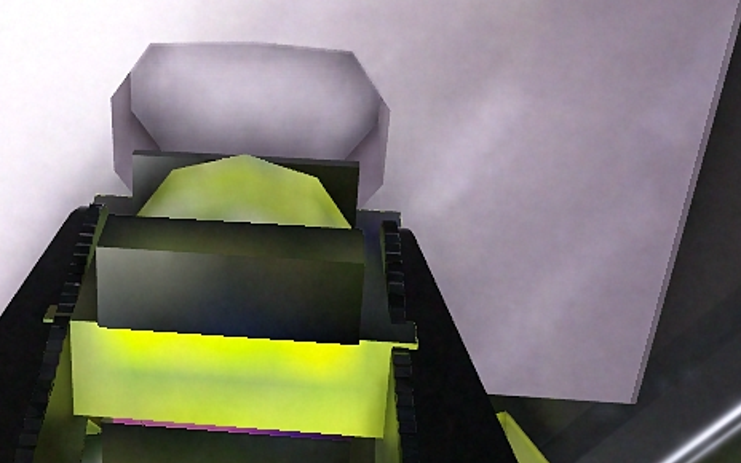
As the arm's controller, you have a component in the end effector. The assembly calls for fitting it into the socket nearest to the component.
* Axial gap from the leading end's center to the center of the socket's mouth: 15.3 mm

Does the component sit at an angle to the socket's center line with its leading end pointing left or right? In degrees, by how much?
Right, 1°
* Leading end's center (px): (244, 244)

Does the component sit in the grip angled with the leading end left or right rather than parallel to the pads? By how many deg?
Right, 1°

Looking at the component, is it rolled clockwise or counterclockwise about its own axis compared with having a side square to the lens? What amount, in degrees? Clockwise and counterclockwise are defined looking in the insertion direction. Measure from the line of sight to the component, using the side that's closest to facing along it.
Counterclockwise, 5°
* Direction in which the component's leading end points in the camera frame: [0.11, -0.39, 0.91]
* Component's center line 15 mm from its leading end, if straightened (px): (231, 373)
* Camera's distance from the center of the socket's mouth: 10.5 cm
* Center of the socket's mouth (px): (248, 141)

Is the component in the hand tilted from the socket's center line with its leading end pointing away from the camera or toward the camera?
Away
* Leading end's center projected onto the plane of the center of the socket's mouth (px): (254, 144)
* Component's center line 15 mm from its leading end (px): (230, 349)

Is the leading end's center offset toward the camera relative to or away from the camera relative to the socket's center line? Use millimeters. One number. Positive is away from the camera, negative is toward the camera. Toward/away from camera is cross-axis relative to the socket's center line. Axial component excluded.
0.3
